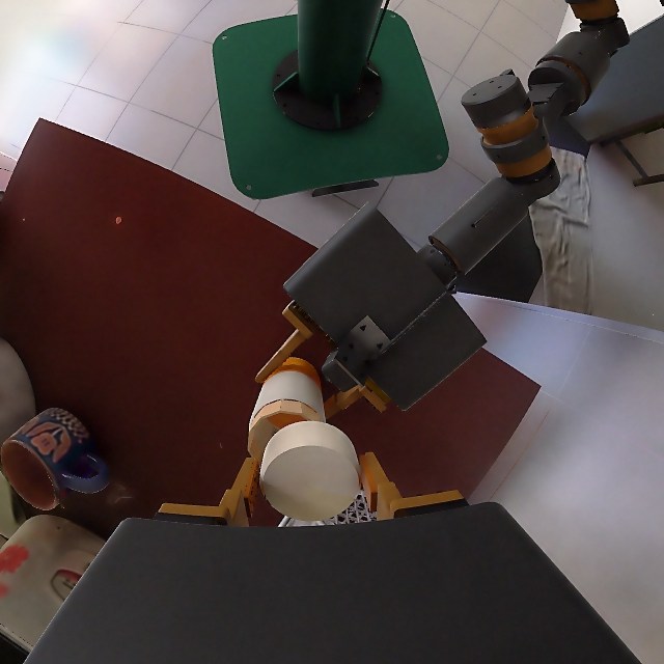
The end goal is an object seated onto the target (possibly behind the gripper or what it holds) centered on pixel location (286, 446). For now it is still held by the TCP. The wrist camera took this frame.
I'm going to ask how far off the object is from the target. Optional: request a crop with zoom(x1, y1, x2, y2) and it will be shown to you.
zoom(180, 350, 420, 590)
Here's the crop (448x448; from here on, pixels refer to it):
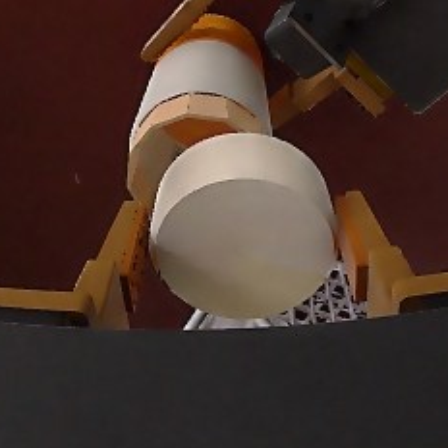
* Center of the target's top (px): (198, 179)
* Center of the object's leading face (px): (243, 209)
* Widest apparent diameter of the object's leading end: 172 px
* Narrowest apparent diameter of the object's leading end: 143 px
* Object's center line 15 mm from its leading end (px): (244, 237)
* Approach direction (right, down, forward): [-0.07, -0.17, 0.98]
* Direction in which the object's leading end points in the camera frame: [-0.07, -0.18, 0.98]
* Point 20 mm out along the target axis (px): (195, 211)
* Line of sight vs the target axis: 29 degrees
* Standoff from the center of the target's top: 19 mm
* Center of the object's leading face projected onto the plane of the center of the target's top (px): (242, 178)
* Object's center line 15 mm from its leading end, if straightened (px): (243, 237)
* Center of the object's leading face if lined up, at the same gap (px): (195, 210)

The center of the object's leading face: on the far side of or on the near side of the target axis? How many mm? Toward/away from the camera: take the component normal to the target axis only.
1 mm to the near side

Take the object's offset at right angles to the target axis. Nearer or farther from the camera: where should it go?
farther
